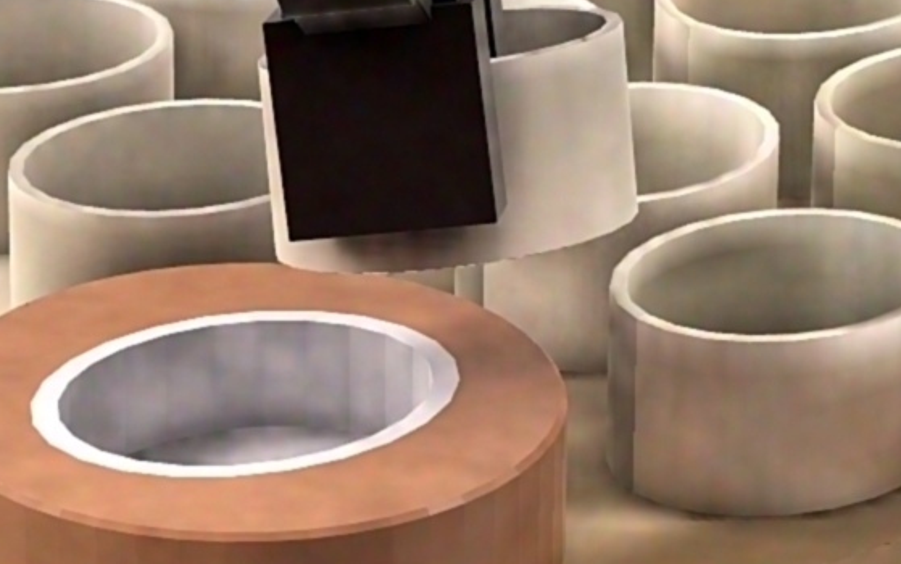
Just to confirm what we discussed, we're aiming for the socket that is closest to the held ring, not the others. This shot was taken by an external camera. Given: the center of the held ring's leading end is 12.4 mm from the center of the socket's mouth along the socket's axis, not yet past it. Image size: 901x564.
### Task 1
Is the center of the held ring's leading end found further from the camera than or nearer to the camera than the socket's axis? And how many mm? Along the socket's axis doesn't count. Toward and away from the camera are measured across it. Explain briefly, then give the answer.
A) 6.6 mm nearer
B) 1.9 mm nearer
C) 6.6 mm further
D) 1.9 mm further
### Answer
Leading end at (457, 234), socket at (246, 391)
Gap along the axis ≈ 12.4 mm
Pushed straight in, it lands at (457, 359)
Its miss has a component of 31.0 px further from the camera
Scale that way ≈ 4.71 px/mm
Offset = 31.0 / 4.71 = 6.6 mm
So: C
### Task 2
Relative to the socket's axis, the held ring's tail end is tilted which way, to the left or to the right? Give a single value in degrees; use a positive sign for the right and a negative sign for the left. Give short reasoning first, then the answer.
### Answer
Leading end at (457, 234)
10 mm back along its center line: (448, 125)
If it were straight, that would be at (458, 131)
The difference has a component of 9.7 px to the left
At about 11.19 px/mm, that's 9.7 / 11.19 = 0.9 mm
Its tail end leans asin(0.9 / 10) = 5° that way, so its leading end points to the right
So: -5
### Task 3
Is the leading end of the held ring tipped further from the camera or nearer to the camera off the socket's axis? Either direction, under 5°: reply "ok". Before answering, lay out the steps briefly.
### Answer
If it were straight, the held ring would be seen about 66° from end-on
It's seen about 78° from end-on
Its tail end leans 78 - 66 = 12° further from the camera, so its leading end points nearer to the camera
So: nearer
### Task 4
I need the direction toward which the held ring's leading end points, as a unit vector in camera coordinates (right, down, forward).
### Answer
[0.09, 0.98, 0.18]
